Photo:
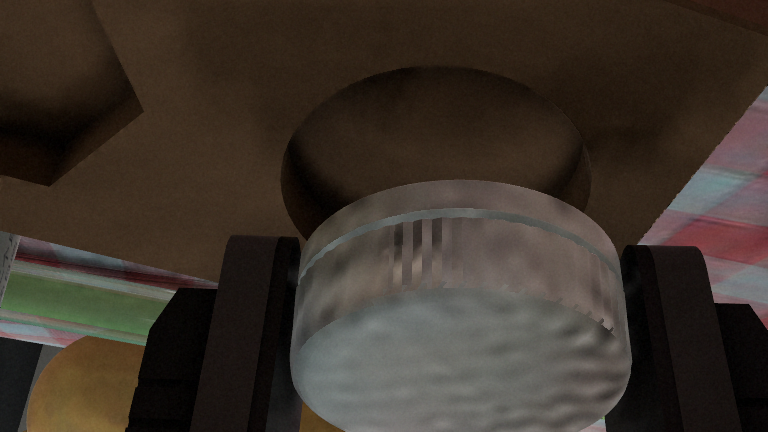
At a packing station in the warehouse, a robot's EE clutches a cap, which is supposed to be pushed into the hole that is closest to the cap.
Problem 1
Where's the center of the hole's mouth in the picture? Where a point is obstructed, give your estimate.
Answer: (434, 191)
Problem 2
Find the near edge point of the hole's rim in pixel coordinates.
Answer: (431, 65)
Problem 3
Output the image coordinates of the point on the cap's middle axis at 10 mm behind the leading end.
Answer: (457, 360)
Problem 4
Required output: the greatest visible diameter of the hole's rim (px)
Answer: 311
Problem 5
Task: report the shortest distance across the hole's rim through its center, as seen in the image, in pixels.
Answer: 223
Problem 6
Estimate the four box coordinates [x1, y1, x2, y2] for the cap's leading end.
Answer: [298, 178, 620, 359]
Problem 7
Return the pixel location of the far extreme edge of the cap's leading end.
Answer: (457, 359)
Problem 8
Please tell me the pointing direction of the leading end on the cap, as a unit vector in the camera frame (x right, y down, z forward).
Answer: [0.04, -0.79, 0.62]
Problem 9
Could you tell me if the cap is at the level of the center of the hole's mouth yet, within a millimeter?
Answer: no
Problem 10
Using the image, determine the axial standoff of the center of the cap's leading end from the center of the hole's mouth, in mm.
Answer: 15
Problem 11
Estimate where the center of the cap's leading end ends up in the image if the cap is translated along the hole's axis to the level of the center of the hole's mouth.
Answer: (454, 187)
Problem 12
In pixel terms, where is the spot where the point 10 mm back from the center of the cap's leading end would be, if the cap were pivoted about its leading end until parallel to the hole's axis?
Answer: (459, 354)
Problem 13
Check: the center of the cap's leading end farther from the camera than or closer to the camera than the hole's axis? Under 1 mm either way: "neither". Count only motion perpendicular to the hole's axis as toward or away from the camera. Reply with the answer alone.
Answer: neither
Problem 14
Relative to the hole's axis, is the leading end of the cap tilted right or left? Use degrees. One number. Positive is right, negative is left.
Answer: +1
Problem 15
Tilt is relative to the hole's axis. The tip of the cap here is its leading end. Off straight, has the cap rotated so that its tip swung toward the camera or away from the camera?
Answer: Toward the camera
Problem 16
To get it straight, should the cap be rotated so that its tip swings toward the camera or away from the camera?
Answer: Away from the camera
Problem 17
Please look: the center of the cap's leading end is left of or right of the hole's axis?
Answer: right
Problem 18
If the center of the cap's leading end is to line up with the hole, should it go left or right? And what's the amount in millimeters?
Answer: 2 mm left
